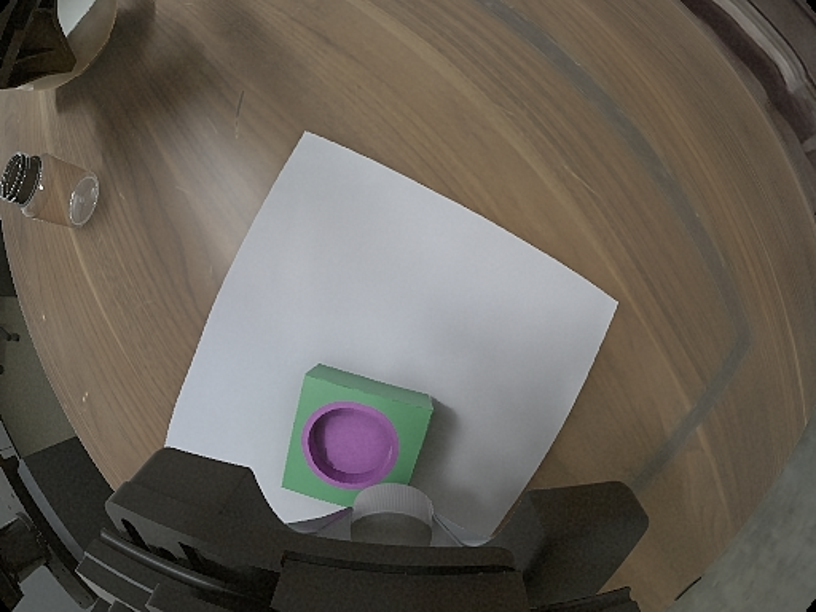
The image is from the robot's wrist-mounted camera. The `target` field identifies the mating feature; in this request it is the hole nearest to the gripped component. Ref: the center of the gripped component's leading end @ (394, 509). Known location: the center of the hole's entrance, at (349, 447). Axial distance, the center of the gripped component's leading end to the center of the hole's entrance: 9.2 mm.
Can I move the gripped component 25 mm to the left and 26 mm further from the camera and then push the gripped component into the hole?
Not yet. That move goes the wrong way. Tilt the gripped component's tail end 15° nearer to the camera, pivoting on its leading end. Move the gripped component 25 mm to the left and 26 mm nearer to the camera. Then push it straight in.
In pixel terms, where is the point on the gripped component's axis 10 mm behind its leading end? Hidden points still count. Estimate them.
(393, 525)
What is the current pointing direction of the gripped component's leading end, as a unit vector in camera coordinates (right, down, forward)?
[0.01, -0.26, 0.96]
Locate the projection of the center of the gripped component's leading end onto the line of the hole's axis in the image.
(346, 455)
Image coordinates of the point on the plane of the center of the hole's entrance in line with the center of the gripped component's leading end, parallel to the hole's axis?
(394, 499)
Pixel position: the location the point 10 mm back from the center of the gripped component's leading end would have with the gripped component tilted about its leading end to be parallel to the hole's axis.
(394, 521)
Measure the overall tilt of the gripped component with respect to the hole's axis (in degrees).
15
